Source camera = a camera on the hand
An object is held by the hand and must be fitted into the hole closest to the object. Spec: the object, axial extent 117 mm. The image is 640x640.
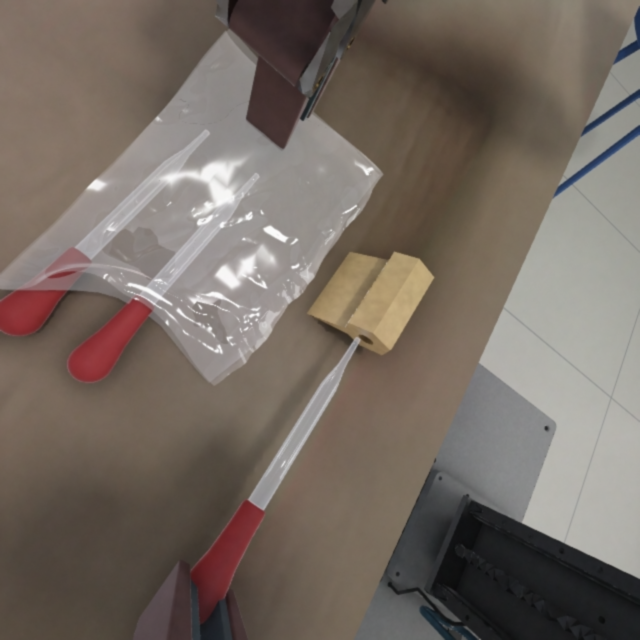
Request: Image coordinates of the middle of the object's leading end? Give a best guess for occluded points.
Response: (358, 339)
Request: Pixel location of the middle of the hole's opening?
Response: (365, 339)
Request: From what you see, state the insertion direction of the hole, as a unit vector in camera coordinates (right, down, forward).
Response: [0.54, -0.79, 0.29]
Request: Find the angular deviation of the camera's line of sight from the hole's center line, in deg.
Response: 72°
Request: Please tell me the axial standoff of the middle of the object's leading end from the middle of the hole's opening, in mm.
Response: 1 mm
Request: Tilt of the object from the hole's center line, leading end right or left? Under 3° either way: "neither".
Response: neither
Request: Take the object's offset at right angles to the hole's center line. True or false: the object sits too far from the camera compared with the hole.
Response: True
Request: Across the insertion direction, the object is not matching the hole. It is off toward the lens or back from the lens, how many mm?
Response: Back from the lens, 2 mm.
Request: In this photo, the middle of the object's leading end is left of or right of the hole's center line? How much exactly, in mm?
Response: left, 3 mm
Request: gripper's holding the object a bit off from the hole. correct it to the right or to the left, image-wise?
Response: to the right
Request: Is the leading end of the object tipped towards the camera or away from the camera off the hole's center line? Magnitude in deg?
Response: away, 7°
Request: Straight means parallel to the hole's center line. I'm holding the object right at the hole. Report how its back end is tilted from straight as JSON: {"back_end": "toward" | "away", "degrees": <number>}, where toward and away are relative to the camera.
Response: {"back_end": "toward", "degrees": 7}
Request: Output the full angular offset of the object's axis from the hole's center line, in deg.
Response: 7°
